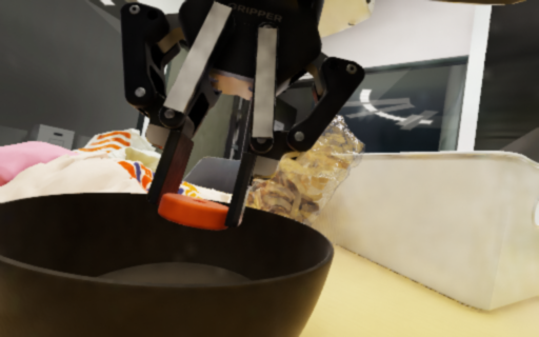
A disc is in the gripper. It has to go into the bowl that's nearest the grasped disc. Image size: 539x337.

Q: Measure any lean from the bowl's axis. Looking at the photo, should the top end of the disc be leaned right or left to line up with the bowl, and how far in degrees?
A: Left, 7°
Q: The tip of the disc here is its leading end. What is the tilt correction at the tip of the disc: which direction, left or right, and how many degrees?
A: Right, 7°
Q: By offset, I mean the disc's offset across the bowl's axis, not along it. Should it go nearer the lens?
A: No
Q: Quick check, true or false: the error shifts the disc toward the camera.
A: True
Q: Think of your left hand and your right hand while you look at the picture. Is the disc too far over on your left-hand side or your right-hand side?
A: It's too far over on the right-hand side.
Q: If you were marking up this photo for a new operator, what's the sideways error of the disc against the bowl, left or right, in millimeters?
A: Right, 1.3 mm
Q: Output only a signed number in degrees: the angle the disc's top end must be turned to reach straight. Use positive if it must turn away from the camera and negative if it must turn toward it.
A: -2
